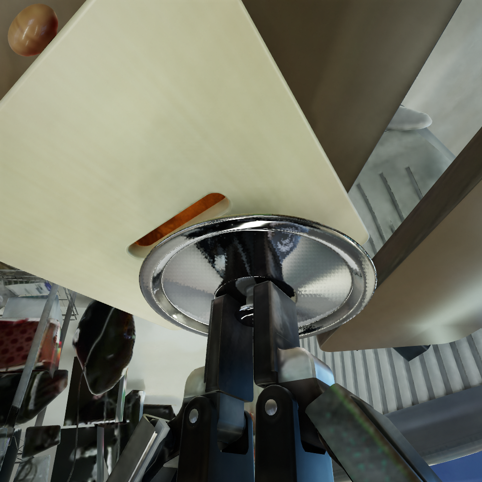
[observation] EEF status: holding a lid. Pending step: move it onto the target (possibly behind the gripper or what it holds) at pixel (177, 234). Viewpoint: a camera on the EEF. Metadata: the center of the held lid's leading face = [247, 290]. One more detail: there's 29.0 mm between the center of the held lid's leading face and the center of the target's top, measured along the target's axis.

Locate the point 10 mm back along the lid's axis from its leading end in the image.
[247, 311]
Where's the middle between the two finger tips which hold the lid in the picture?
[253, 299]
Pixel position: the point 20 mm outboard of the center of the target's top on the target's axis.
[177, 268]
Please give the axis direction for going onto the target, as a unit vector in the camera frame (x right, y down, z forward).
[-0.13, -0.75, 0.65]
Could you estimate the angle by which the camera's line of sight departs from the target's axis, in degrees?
47°
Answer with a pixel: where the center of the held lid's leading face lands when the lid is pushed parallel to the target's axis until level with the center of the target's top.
[239, 241]
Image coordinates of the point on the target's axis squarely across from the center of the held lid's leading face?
[177, 286]
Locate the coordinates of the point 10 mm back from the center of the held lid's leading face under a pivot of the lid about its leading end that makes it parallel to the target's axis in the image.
[251, 311]
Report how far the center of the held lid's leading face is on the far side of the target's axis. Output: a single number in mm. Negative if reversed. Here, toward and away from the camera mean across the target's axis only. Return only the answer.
9.0
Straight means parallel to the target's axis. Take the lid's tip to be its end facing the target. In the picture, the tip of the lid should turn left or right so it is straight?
left
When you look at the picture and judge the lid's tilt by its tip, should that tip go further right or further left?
The tip should go further left.
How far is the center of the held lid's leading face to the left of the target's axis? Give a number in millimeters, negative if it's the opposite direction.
-29.2
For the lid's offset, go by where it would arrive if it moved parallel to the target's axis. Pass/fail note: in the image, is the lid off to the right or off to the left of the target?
Off to the right
